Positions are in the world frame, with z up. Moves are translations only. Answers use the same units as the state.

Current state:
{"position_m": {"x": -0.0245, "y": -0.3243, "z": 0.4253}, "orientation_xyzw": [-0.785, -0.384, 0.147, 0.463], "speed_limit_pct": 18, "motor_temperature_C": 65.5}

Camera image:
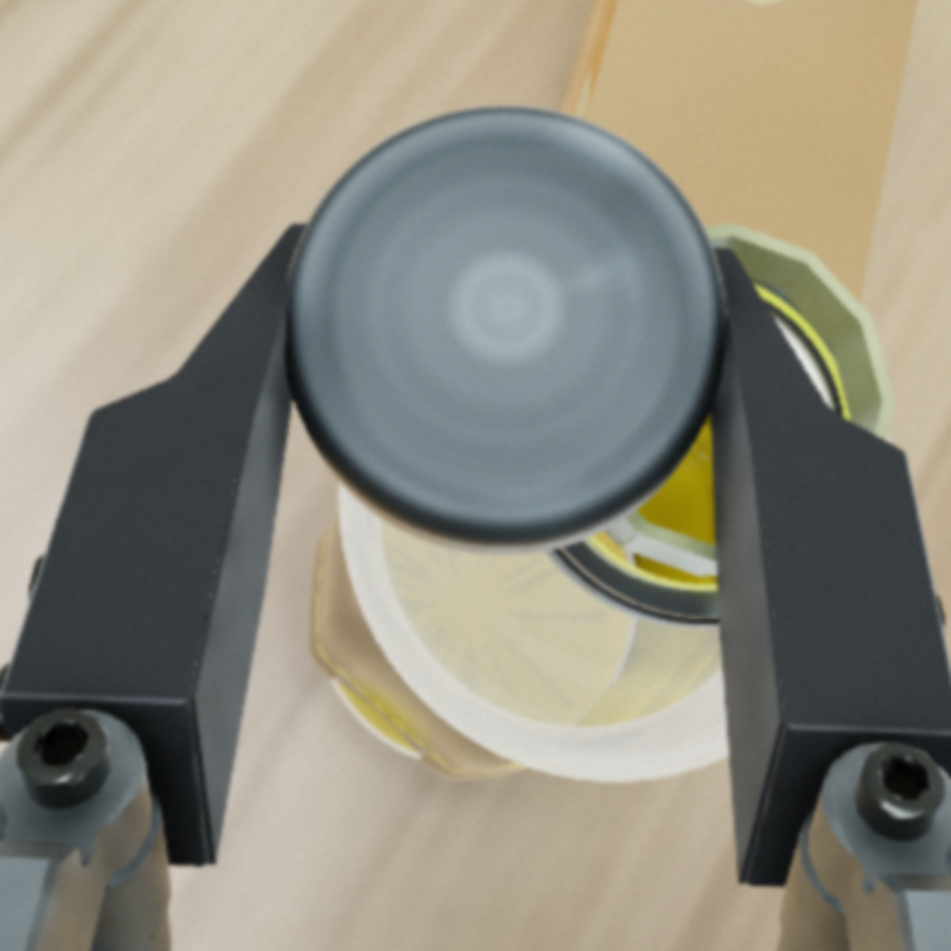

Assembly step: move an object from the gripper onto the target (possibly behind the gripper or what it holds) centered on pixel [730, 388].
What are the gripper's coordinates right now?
{"x": -0.0245, "y": -0.3243, "z": 0.4253}
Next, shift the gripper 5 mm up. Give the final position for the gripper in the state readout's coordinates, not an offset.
{"x": -0.0245, "y": -0.3243, "z": 0.4303}
